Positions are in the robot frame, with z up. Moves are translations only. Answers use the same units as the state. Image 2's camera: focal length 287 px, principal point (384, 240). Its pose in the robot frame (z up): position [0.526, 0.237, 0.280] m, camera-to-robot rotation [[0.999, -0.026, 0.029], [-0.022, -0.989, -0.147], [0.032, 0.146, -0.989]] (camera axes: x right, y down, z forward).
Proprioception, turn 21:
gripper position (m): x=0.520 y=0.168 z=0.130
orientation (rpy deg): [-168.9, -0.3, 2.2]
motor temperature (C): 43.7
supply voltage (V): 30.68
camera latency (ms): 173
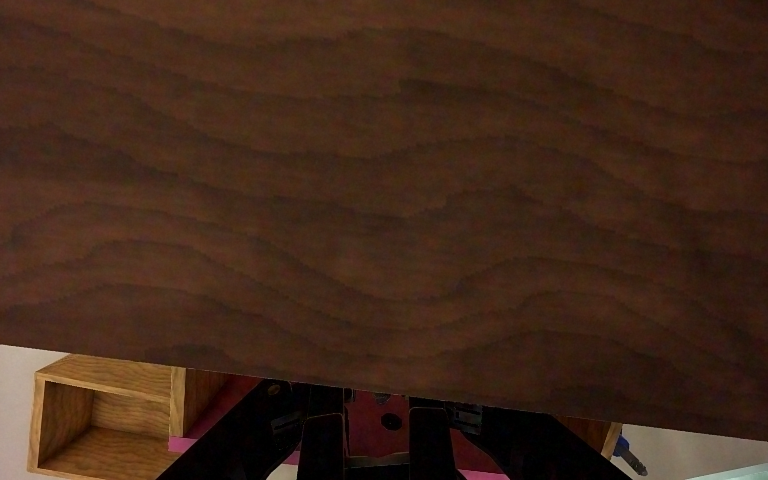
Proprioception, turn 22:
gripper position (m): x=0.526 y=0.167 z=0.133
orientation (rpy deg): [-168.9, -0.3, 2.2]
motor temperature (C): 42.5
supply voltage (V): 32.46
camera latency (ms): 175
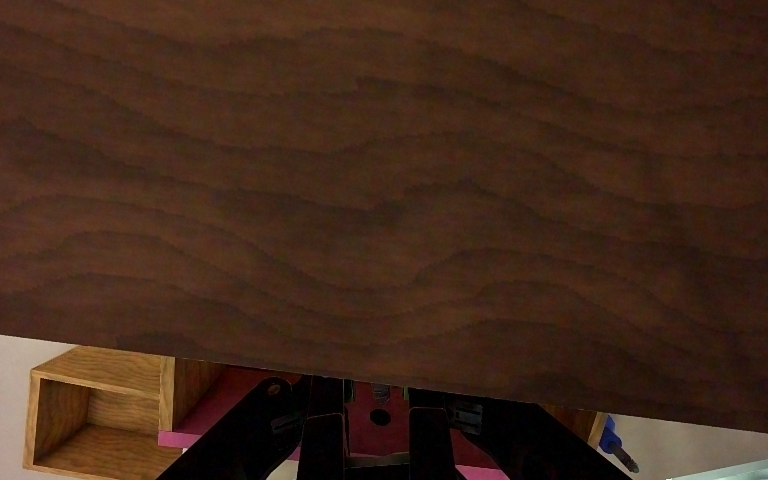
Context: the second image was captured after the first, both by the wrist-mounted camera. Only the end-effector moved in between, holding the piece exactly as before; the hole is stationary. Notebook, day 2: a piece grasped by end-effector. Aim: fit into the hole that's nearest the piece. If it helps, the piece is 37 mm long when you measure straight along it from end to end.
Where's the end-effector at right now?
x=0.526 y=0.167 z=0.133
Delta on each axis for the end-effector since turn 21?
x=0.006 y=-0.001 z=0.003
